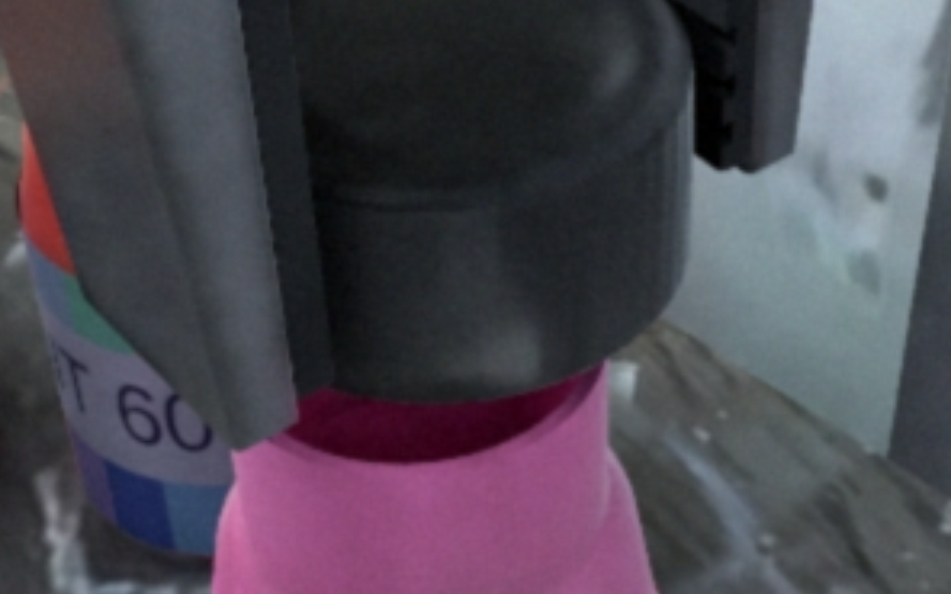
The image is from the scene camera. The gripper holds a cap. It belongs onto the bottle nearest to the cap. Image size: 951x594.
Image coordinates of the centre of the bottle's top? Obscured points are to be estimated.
[415, 335]
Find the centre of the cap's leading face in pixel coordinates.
[451, 238]
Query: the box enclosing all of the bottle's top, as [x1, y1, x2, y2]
[216, 211, 610, 478]
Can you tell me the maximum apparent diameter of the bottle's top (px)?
395
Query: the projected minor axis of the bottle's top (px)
264
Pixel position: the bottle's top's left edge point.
[214, 349]
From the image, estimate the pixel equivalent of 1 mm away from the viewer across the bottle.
9.4
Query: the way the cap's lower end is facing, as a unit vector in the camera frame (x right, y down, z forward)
[-0.04, 0.78, 0.62]
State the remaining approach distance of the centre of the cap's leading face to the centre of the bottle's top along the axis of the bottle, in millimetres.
3.6 mm
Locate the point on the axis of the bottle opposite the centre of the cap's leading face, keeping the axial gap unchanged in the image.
[412, 298]
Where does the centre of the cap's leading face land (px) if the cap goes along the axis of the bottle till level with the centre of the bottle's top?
[453, 275]
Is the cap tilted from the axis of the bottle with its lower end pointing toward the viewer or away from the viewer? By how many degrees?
1° toward
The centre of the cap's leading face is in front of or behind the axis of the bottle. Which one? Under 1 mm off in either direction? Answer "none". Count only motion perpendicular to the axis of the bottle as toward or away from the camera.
behind
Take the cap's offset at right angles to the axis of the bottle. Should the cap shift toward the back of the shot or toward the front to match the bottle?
Toward the front
